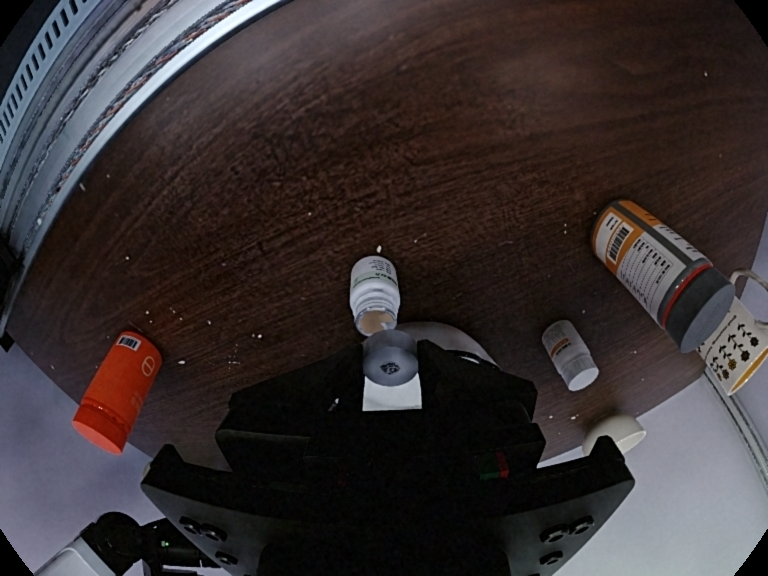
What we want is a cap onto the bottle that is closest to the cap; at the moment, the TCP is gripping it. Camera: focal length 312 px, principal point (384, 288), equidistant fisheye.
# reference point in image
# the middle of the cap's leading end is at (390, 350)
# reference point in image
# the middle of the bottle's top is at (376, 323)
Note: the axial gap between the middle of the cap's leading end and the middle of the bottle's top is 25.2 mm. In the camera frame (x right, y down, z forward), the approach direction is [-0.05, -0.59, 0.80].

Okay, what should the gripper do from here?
Swing the cap's tail end 4° right and 7° to the far side, pivoting on its leading end. Move the cap 6.2 mm left and 5.4 mm to the far side. Then guide it straight on.
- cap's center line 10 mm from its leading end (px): (390, 365)
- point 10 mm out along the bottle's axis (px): (376, 336)
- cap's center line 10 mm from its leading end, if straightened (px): (392, 367)
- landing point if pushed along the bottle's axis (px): (387, 315)
